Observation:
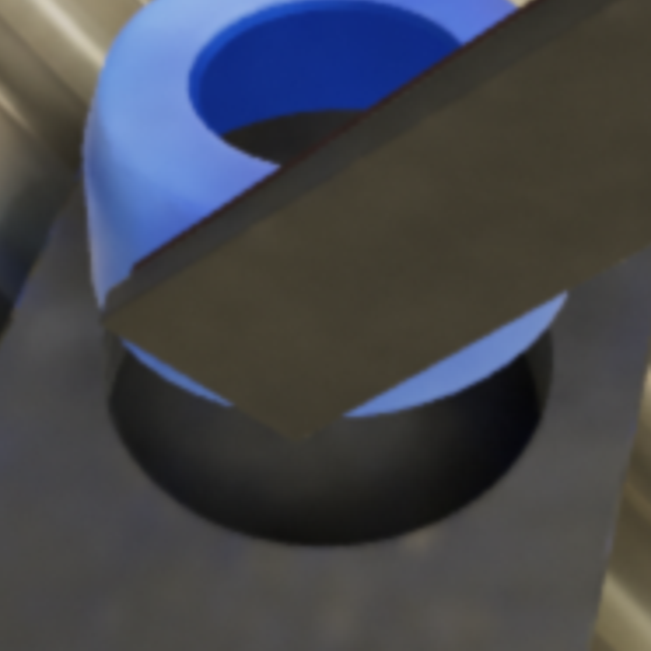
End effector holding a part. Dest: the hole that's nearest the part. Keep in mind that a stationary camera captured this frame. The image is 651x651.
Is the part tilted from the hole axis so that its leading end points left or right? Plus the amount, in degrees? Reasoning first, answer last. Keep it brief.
Leading end at (342, 246)
20 mm back along its center line: (336, 86)
If it were straight, that would be at (353, 117)
The difference has a component of 19.5 px left
At about 11.8 px/mm, that's 19.5 / 11.8 = 1.7 mm
Its tail end leans asin(1.7 / 20) = 5° that way, so its leading end points right
So: 5° right
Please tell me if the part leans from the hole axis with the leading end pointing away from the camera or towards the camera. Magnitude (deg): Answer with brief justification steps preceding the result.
Leading end at (342, 246)
20 mm back along its center line: (336, 86)
If it were straight, that would be at (353, 117)
The difference has a component of 32.3 px away from the camera
At about 8.79 px/mm, that's 32.3 / 8.79 = 3.7 mm
Its tail end leans asin(3.7 / 20) = 11° that way, so its leading end points towards the camera
So: 11° towards
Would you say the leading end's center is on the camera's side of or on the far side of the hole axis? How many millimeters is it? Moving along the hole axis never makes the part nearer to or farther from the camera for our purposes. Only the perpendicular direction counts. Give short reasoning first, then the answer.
Leading end at (342, 246), hole at (335, 349)
Gap along the axis ≈ 20.8 mm
Pushed straight in, it lands at (333, 359)
Its miss has a component of 9.4 px towards the camera
Scale that way ≈ 8.22 px/mm
Offset = 9.4 / 8.22 = 1.1 mm
So: 1.1 mm to the camera's side
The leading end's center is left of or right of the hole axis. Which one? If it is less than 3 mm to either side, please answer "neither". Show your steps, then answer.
Leading end at (342, 246), hole at (335, 349)
Gap along the axis ≈ 20.8 mm
Pushed straight in, it lands at (333, 359)
Its miss has a component of 1.3 px left
Scale that way ≈ 10.02 px/mm
Offset = 1.3 / 10.02 = 0.1 mm
So: neither
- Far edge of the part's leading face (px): (358, 97)
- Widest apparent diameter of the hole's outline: 452 px
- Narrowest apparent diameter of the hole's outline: 368 px
